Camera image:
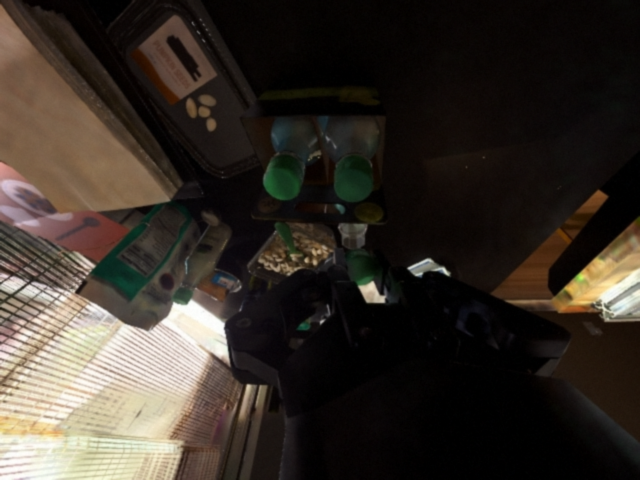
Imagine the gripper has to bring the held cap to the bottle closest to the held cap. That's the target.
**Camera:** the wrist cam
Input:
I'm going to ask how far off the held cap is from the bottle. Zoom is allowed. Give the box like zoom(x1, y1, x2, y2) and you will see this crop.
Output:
zoom(320, 200, 420, 300)
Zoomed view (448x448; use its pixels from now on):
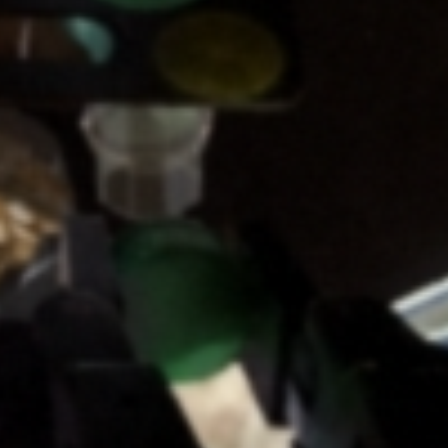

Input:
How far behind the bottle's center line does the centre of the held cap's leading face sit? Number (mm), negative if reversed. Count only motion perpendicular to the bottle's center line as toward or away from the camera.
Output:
6.7

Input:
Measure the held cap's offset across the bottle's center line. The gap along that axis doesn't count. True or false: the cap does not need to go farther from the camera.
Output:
True

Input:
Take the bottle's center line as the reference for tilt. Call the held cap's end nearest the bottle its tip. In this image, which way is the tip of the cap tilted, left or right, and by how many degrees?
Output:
Left, 8 degrees

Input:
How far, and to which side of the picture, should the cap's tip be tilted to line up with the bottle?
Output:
8° to the right

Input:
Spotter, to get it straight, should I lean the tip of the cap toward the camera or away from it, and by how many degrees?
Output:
Toward the camera, 34°

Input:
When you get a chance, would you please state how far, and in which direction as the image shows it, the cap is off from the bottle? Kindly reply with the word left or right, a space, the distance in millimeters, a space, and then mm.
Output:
right 2.1 mm

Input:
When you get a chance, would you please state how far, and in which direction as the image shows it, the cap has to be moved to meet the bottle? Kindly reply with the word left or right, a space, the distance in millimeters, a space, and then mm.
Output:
left 2.1 mm

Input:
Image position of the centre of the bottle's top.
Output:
(148, 187)

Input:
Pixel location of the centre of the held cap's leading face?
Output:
(163, 278)

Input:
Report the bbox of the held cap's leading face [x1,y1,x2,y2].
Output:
[96, 214, 229, 339]

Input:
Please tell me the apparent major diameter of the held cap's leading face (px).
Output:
135 px

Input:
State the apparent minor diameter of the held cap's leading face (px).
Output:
124 px

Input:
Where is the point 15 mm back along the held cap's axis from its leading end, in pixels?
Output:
(177, 309)

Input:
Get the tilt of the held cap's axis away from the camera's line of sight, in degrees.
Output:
23 deg

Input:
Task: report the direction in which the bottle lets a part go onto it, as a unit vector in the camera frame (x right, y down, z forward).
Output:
[0.09, -0.75, 0.65]

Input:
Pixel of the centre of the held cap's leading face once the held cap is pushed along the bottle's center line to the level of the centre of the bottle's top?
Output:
(160, 209)
